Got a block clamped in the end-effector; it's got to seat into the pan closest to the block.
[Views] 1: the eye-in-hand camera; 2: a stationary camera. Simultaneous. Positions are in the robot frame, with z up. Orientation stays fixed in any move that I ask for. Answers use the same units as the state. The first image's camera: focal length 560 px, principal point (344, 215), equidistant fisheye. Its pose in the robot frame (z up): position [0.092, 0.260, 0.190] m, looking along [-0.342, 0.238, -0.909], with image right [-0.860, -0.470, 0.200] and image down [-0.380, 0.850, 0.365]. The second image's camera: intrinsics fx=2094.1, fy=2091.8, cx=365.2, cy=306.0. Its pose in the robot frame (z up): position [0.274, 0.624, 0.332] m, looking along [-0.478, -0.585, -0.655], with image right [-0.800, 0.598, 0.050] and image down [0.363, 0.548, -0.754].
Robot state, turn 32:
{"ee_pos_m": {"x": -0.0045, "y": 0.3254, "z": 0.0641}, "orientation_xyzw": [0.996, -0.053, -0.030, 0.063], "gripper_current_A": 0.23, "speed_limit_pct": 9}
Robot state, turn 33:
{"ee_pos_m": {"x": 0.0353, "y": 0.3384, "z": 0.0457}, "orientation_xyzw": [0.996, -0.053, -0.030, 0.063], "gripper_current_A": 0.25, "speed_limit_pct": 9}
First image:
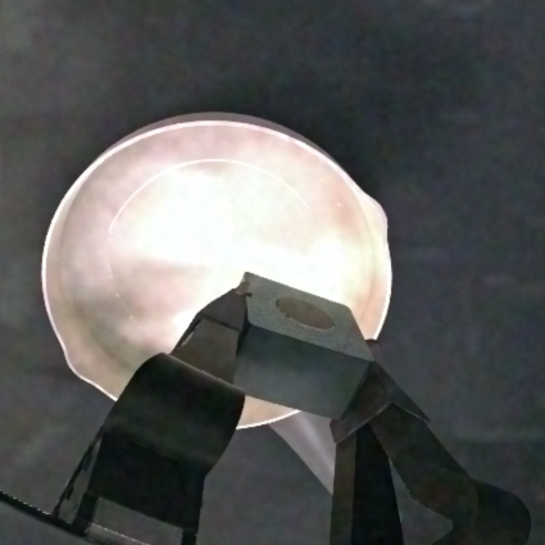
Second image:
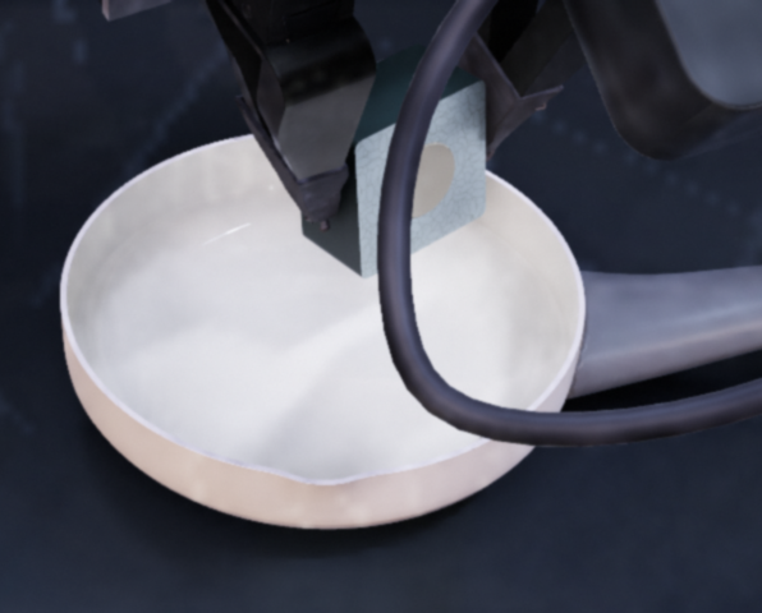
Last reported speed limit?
9%
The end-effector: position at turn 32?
{"x": -0.0045, "y": 0.3254, "z": 0.0641}
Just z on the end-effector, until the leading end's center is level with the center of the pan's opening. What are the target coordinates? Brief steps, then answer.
Now at {"x": 0.0353, "y": 0.3384, "z": 0.0457}
Move by {"x": 0.0000, "y": 0.0000, "z": -0.0042}
x: 0.0353 + 0.0000 = 0.0353
y: 0.3384 + 0.0000 = 0.3384
z: 0.0457 - 0.0042 = 0.0415
Final answer: {"x": 0.0353, "y": 0.3384, "z": 0.0415}
